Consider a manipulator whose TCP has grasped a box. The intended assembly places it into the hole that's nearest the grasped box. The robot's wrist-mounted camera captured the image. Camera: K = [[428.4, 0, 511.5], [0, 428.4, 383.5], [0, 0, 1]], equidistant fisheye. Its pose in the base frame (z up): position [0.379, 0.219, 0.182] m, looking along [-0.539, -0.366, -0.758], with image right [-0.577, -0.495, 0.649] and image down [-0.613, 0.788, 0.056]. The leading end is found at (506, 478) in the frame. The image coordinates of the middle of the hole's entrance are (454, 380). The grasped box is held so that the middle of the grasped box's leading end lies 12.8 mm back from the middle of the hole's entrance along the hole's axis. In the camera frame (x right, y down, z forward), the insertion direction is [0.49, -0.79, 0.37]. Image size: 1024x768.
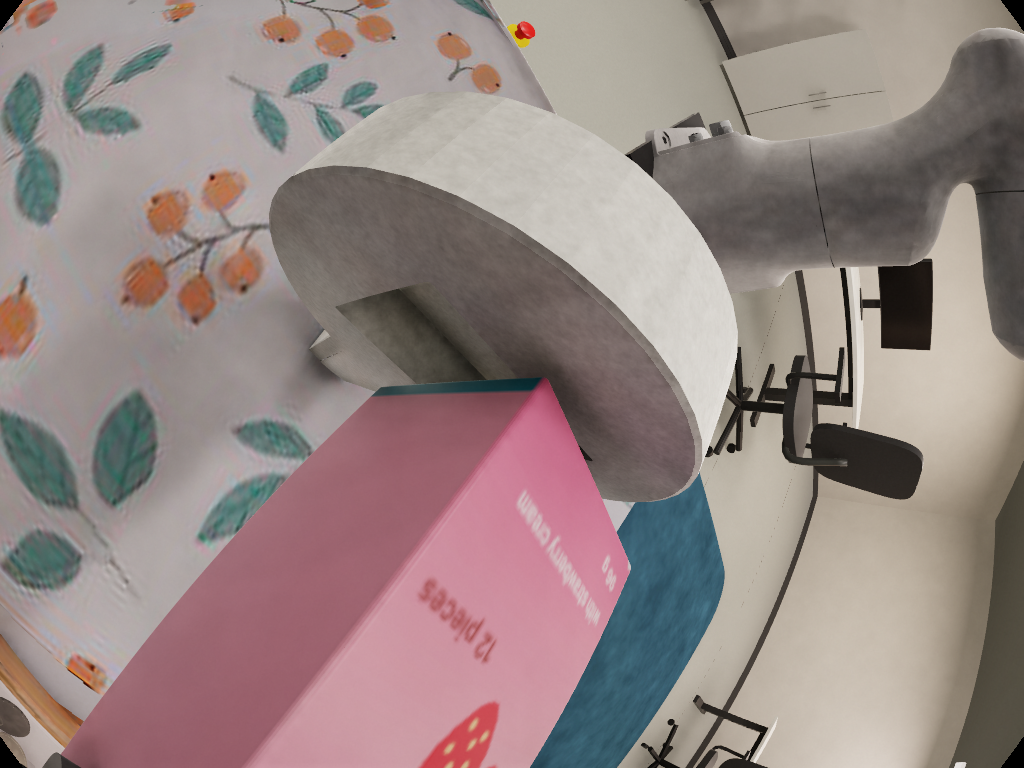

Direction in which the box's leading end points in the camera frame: [0.49, -0.59, 0.64]
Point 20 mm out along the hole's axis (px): (404, 454)
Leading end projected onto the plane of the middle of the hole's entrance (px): (536, 428)

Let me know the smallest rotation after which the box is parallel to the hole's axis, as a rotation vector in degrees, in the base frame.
[-12, 0, 16]

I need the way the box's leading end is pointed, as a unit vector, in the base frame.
[-0.27, -0.94, -0.21]

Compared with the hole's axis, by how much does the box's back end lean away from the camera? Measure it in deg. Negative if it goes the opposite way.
-19

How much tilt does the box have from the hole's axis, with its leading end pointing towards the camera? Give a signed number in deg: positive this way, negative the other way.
-19

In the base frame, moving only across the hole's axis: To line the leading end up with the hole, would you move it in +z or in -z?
-z

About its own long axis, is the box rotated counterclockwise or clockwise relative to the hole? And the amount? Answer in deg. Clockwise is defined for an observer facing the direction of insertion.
Clockwise, 2 degrees

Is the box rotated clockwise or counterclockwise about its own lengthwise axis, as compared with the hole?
Clockwise

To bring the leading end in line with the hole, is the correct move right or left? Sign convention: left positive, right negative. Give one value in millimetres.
21

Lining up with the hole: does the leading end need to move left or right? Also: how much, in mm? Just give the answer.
Left, 21 mm

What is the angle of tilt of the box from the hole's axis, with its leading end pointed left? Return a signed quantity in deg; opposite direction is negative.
-6
